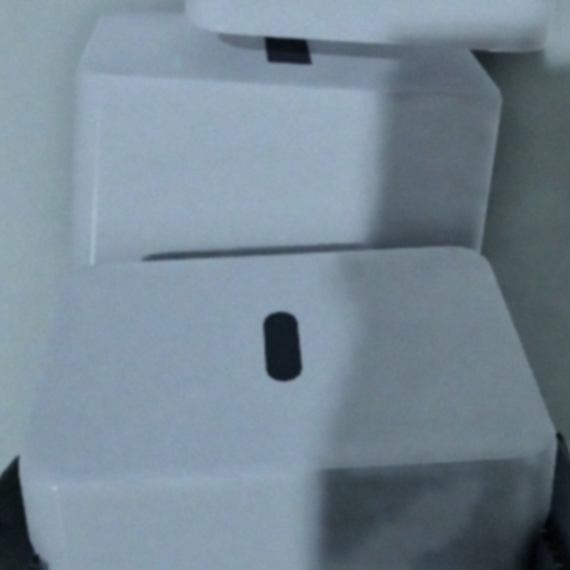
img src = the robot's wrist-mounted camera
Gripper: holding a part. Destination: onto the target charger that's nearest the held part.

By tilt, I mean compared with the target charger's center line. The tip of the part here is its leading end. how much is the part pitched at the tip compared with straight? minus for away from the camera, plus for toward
+8°
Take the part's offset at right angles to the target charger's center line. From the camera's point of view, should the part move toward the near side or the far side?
Toward the near side.
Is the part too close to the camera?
No.
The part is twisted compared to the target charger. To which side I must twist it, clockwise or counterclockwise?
Clockwise
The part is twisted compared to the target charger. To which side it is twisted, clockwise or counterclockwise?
Counterclockwise
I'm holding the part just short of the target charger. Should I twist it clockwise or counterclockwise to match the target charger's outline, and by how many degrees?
Clockwise, 6 degrees.
